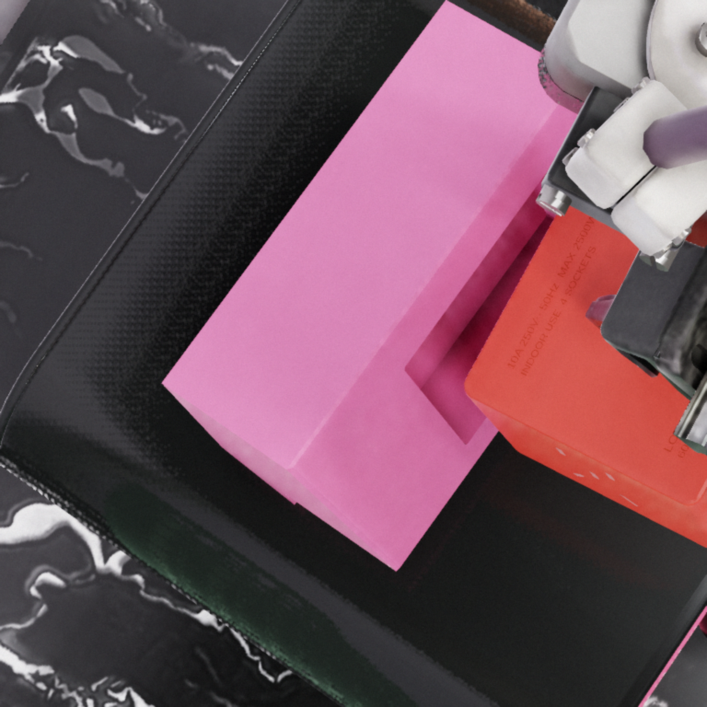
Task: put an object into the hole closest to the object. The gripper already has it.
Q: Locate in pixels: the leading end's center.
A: (544, 310)

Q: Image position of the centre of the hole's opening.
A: (510, 306)

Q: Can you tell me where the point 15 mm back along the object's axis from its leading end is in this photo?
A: (599, 337)

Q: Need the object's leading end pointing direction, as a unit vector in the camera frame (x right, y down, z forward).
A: [-0.83, -0.42, 0.35]

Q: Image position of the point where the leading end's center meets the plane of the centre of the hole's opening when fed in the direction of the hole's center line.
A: (516, 292)

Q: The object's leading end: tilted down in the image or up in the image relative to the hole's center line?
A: down

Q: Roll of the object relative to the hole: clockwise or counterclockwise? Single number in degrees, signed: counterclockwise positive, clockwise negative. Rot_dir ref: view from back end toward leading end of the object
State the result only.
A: 3

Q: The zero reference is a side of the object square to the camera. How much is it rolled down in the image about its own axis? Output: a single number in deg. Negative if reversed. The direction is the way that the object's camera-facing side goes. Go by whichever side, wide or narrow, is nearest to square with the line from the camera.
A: -10

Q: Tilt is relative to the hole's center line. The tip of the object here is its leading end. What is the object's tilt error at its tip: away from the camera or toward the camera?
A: The tip is off by 5° toward the camera.

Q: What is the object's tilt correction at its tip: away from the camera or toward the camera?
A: The tip needs 5° away from the camera.

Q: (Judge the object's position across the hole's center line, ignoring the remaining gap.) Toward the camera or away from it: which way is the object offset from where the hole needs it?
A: Toward
